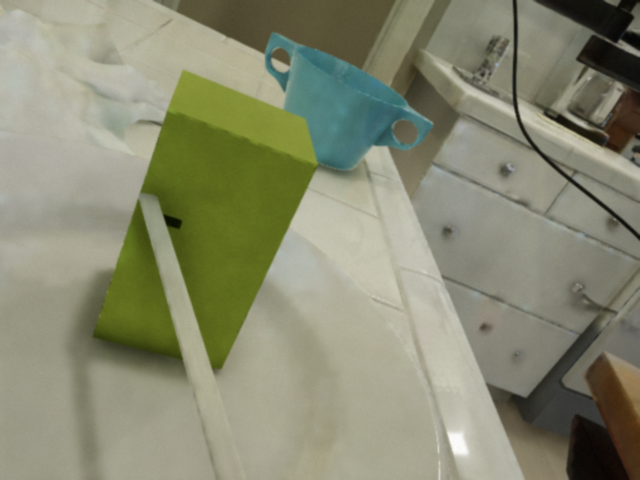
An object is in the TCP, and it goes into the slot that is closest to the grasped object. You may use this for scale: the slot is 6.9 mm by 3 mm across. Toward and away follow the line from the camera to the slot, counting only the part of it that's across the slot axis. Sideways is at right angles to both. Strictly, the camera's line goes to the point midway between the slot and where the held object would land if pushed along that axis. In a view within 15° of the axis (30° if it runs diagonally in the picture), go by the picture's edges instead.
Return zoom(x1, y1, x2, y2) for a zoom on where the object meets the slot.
zoom(80, 140, 240, 300)
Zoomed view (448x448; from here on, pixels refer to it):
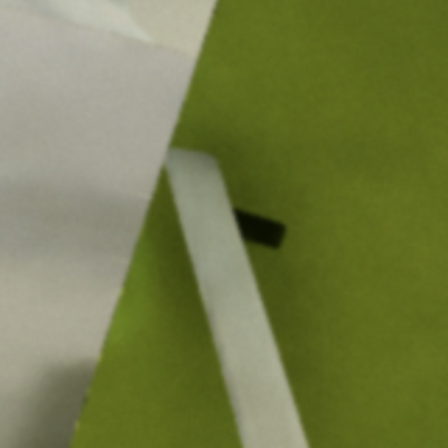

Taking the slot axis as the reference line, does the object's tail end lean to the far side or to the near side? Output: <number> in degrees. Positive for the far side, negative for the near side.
2

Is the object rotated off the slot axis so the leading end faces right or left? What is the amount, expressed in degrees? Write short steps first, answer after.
Leading end at [188, 156]
30 mm back along its center line: [244, 354]
If it were straight, that would be at [131, 321]
The difference has a component of 117.4 px right
At about 12.99 px/mm, that's 117.4 / 12.99 = 9.0 mm
Its tail end leans asin(9.0 / 30) = 17° that way, so its leading end points left
Final answer: left, 17°

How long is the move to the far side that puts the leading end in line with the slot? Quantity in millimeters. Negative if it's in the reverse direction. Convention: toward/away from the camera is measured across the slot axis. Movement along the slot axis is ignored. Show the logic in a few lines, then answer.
Leading end at [188, 156], slot at [249, 227]
Gap along the axis ≈ 1.3 mm
Pushed straight in, it lands at [190, 150]
Its miss has a component of 57.9 px to the near side
Scale that way ≈ 9.12 px/mm
Offset = 57.9 / 9.12 = 6.3 mm
Final answer: 6.3

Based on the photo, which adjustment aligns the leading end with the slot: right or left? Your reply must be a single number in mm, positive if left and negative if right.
-7.3

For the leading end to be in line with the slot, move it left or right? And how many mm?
right, 7.3 mm

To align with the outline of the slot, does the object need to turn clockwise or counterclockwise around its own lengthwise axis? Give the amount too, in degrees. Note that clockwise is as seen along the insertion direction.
clockwise, 1°
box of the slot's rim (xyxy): [210, 203, 288, 250]
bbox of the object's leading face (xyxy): [161, 146, 215, 165]
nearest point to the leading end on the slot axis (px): [248, 233]
